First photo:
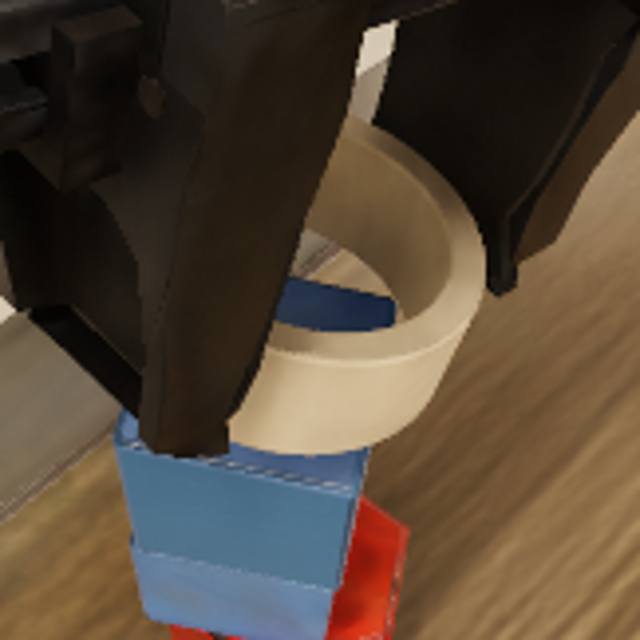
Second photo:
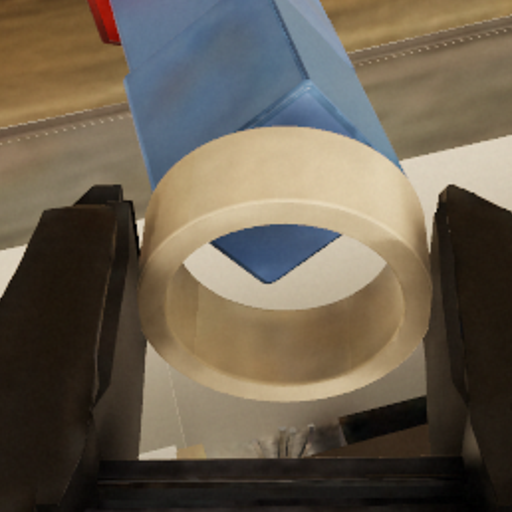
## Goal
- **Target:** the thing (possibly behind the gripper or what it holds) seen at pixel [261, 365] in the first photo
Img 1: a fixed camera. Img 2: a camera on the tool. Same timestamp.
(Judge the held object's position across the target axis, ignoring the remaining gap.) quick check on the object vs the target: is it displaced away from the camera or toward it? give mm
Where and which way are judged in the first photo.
away from the camera, 1.8 mm
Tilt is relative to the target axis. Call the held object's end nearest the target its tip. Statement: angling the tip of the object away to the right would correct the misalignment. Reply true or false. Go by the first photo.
true
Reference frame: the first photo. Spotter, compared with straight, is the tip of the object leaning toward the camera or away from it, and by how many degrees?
Toward the camera, 9.3°
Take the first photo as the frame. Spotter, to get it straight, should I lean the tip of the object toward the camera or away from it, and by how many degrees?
Away from the camera, 9.3°
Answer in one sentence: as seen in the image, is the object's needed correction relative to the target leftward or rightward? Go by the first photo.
Its needed correction is leftward.
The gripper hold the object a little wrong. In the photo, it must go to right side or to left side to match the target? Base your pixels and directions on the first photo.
Left side
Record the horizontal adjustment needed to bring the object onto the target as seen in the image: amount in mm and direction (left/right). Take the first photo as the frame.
1.6 mm left
